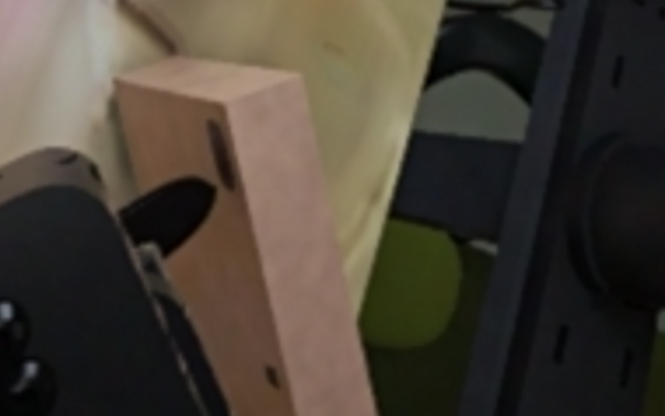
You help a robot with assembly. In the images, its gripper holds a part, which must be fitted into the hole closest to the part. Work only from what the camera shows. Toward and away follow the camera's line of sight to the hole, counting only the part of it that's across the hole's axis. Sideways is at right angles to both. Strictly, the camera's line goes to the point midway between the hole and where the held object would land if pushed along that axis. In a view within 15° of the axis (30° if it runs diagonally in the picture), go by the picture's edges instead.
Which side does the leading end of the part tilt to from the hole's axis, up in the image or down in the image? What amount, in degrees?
up, 9 degrees

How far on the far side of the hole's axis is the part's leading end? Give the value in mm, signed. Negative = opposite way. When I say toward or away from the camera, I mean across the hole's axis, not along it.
-2.5

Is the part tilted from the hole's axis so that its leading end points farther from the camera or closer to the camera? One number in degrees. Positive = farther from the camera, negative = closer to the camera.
+1
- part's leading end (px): [211, 186]
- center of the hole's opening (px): [220, 155]
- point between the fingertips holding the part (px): [19, 314]
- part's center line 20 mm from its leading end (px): [143, 232]

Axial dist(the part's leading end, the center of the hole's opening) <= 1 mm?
no
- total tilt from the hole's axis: 9 degrees
